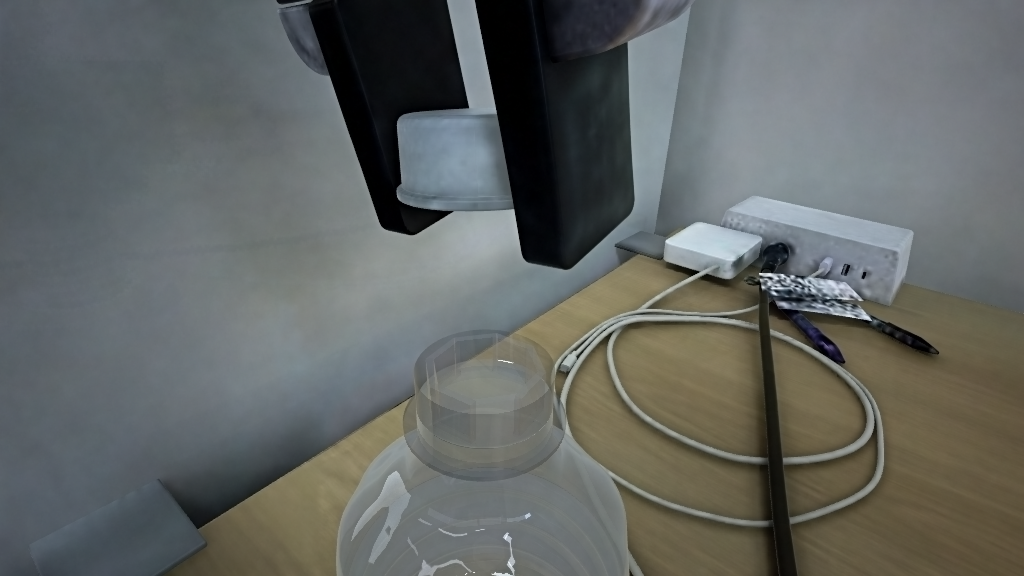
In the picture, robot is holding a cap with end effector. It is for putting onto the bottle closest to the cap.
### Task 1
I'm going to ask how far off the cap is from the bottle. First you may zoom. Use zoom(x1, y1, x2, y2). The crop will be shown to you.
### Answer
zoom(230, 66, 740, 576)
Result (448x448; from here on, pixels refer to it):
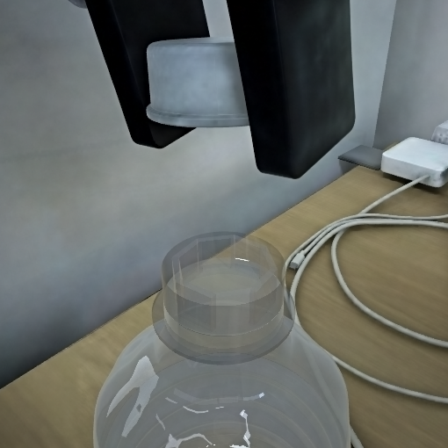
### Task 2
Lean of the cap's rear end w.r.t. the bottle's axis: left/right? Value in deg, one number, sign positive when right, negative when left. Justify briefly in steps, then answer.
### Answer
Lower end at (227, 110)
10 mm back along its center line: (224, 52)
If it were straight, that would be at (227, 53)
The difference has a component of 3.1 px left
At about 5.8 px/mm, that's 3.1 / 5.8 = 0.5 mm
Its rear end leans asin(0.5 / 10) = 3° that way, so its lower end points right
=> -3
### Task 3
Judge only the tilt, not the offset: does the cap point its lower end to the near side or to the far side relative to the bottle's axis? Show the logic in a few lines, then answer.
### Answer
Lower end at (227, 110)
10 mm back along its center line: (224, 52)
If it were straight, that would be at (227, 53)
The difference has a component of 1.2 px to the far side
At about 1.08 px/mm, that's 1.2 / 1.08 = 1.1 mm
Its rear end leans asin(1.1 / 10) = 6° that way, so its lower end points to the near side
=> Near side
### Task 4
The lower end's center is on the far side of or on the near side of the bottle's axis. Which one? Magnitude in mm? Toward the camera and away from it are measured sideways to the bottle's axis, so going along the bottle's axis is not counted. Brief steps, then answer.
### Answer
Lower end at (227, 110), bottle at (223, 263)
Gap along the axis ≈ 30.7 mm
Pushed straight on, it lands at (227, 250)
Its miss has a component of 12.7 px to the far side
Scale that way ≈ 2.79 px/mm
Offset = 12.7 / 2.79 = 4.6 mm
=> 4.6 mm to the far side
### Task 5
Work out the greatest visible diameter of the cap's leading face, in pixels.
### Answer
160
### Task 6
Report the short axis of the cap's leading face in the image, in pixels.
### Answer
31
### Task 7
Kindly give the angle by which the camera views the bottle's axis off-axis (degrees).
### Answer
54
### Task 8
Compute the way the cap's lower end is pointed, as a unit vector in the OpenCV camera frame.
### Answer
[0.04, 0.93, 0.36]
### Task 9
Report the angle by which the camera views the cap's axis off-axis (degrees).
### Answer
79
